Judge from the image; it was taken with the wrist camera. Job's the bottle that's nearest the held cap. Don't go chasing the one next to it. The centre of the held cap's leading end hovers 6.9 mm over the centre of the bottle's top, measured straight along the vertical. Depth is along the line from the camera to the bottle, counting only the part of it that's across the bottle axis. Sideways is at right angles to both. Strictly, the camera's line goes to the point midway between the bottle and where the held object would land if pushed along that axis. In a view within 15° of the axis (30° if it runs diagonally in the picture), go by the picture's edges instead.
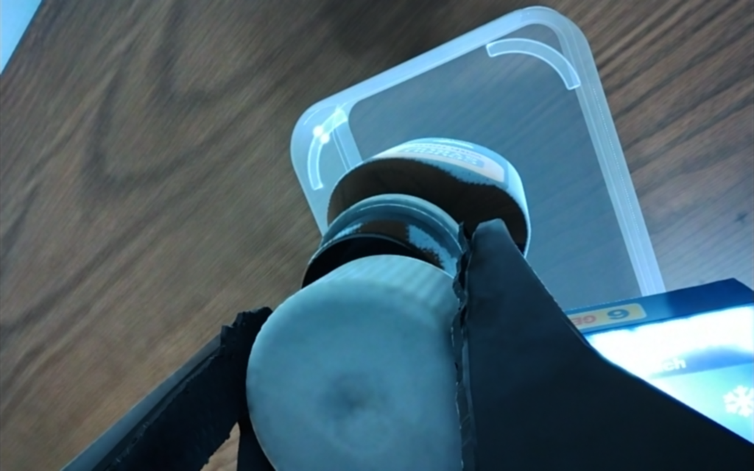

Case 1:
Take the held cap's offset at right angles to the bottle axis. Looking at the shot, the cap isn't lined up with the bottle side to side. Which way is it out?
Right

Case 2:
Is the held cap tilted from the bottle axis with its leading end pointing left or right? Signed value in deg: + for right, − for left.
5

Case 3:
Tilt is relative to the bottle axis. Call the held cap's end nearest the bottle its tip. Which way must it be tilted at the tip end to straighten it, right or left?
left

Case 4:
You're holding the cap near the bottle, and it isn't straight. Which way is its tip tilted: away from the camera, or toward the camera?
away

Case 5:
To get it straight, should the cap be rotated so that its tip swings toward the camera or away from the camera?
Toward the camera

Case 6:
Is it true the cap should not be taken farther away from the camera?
Yes

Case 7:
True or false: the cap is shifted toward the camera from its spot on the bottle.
False
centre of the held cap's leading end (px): (392, 359)
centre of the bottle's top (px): (371, 310)
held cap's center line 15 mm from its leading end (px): (358, 408)
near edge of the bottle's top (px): (406, 243)
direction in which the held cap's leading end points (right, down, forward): [0.29, -0.13, 0.95]
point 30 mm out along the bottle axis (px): (291, 436)
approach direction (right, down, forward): [0.25, -0.28, 0.93]
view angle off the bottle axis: 29°
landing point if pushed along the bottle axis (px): (402, 336)
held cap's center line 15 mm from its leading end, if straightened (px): (362, 426)
